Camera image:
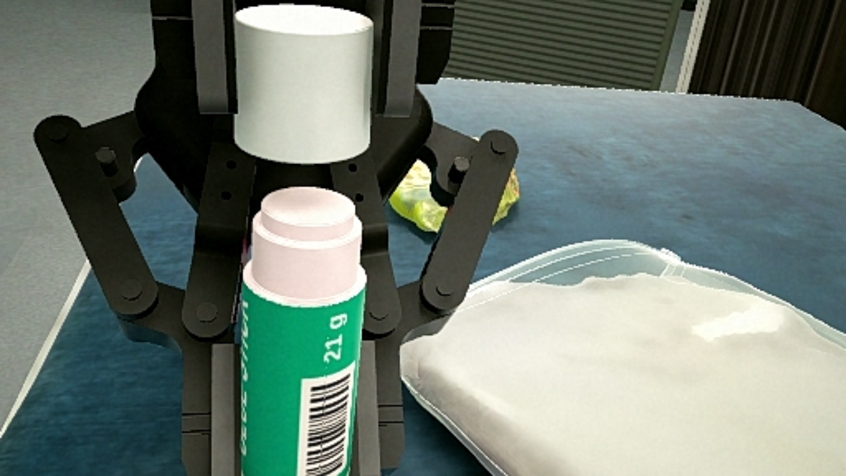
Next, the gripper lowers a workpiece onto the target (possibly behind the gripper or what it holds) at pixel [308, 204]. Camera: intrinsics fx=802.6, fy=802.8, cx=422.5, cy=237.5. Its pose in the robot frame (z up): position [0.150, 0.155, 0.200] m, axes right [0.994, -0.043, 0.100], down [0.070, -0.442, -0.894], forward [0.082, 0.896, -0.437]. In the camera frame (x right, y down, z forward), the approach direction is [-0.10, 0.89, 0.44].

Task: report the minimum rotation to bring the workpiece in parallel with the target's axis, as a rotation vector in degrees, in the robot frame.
[0, 1, 0]
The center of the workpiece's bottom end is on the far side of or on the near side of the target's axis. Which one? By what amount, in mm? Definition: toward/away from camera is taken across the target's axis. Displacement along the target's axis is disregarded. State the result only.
1.2 mm to the far side
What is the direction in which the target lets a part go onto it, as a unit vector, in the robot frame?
[0.00, 0.00, -1.00]
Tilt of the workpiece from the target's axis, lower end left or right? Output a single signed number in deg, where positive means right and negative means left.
1.2
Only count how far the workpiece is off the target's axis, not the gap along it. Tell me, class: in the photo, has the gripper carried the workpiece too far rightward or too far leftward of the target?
It has carried it too far leftward.
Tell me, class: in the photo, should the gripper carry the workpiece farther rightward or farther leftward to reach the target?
It should carry it farther rightward.
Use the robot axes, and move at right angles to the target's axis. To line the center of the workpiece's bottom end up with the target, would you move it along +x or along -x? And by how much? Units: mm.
1.8 mm +x
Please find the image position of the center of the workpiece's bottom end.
(302, 140)
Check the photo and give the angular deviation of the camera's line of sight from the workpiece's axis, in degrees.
70.4
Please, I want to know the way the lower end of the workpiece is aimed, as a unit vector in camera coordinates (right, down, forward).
[-0.08, 0.90, 0.44]
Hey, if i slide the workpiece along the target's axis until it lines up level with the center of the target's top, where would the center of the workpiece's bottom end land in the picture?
(300, 201)
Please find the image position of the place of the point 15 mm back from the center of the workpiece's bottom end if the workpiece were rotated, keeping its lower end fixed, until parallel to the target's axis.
(305, 65)
